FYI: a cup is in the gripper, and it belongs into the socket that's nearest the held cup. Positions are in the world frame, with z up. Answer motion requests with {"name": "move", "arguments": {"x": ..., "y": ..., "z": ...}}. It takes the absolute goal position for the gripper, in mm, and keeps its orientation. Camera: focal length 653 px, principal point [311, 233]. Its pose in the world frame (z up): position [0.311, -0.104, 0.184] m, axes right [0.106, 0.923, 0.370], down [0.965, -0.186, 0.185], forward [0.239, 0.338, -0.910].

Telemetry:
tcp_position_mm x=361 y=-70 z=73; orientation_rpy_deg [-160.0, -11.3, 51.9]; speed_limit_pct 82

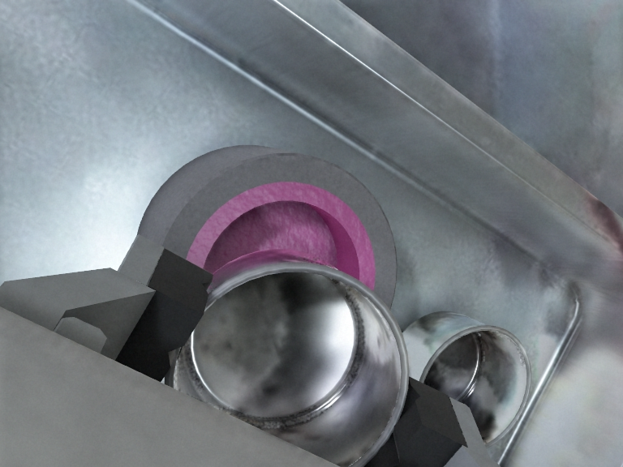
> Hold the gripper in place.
{"name": "move", "arguments": {"x": 361, "y": -70, "z": 73}}
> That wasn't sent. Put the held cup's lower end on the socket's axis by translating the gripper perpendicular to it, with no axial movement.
{"name": "move", "arguments": {"x": 358, "y": -59, "z": 73}}
